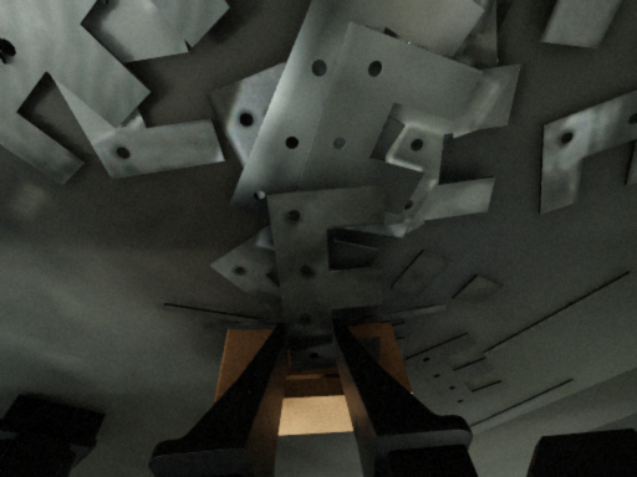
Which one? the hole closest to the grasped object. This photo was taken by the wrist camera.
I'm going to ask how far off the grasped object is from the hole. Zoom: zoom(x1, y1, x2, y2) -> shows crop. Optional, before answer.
zoom(230, 150, 520, 440)
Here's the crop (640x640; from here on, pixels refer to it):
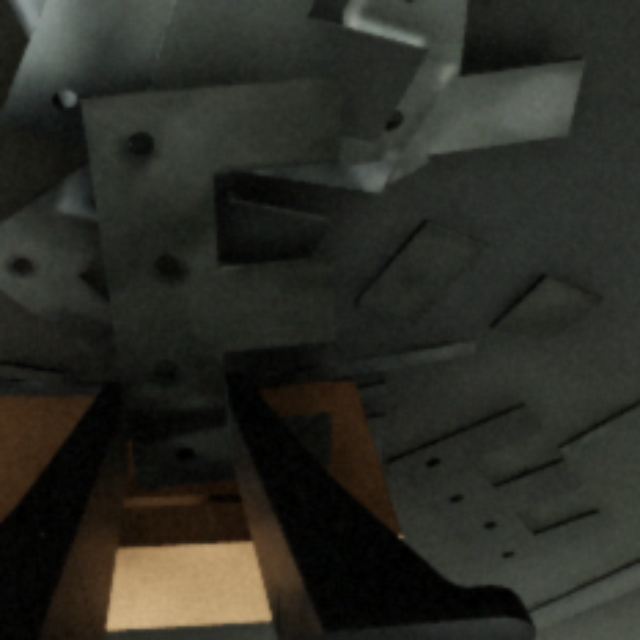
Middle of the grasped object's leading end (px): (234, 476)
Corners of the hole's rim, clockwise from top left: (122, 498), (315, 490), (317, 498), (122, 507)
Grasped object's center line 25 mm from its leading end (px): (229, 401)
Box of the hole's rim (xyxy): [122, 490, 317, 507]
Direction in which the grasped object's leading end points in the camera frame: [0.07, 0.89, 0.45]
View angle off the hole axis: 30.2°
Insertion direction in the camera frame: [-0.04, 0.80, 0.60]
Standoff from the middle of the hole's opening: 6.4 mm
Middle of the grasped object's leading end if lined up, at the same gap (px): (222, 484)
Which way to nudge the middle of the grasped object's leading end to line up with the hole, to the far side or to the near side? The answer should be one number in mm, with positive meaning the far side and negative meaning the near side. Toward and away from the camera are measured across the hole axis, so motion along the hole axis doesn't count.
-2.6
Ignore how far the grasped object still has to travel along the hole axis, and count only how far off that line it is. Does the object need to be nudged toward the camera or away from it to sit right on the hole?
Toward it
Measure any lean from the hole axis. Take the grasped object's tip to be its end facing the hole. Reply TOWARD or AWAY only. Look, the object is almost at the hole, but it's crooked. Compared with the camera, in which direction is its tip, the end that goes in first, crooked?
TOWARD
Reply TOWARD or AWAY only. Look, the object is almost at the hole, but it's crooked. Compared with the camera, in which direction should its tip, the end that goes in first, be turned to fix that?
AWAY
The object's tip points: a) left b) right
b
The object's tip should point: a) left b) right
a
